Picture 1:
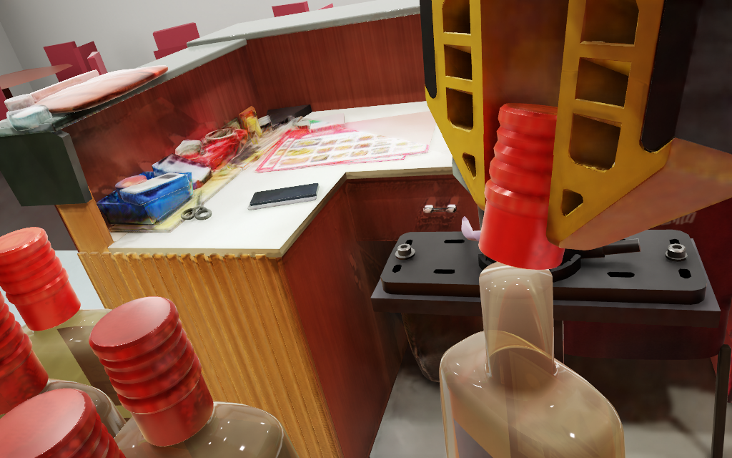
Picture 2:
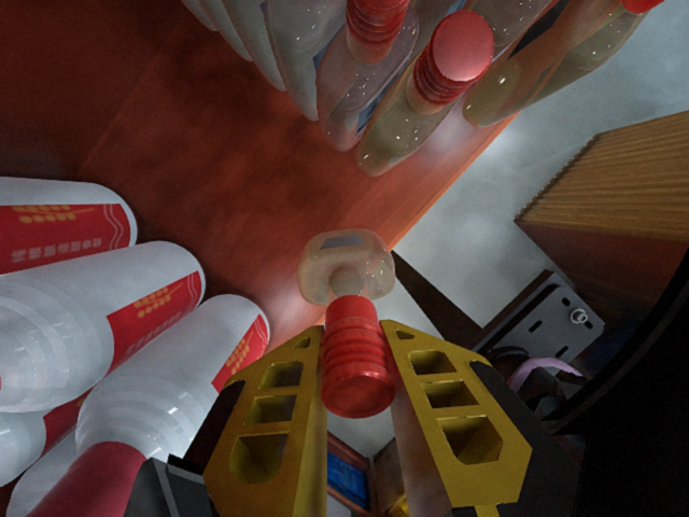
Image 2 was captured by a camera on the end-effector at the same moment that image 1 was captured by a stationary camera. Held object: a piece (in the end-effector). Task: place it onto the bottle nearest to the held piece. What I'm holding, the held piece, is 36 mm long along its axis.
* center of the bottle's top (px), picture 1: (515, 277)
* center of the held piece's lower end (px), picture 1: (519, 254)
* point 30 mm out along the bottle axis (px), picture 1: (508, 171)
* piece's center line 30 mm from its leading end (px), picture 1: (543, 137)
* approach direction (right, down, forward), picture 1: [0.18, 0.87, 0.46]
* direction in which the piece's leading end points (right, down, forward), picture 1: [-0.10, 0.94, 0.34]
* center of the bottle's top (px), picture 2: (349, 304)
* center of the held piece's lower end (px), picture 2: (351, 314)
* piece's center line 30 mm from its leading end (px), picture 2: (356, 378)
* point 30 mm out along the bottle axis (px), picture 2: (353, 338)
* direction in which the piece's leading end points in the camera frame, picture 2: [-0.04, -0.50, 0.87]
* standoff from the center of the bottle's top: 6.3 mm
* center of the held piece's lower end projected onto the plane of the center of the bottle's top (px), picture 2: (350, 308)
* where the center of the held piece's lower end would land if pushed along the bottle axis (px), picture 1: (520, 274)
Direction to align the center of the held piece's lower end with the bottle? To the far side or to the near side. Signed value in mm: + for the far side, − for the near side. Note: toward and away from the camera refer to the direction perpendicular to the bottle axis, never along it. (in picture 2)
-1.9
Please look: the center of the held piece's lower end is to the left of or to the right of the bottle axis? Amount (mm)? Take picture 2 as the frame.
right, 0.1 mm
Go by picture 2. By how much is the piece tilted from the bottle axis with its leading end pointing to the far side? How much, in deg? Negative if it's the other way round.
-18
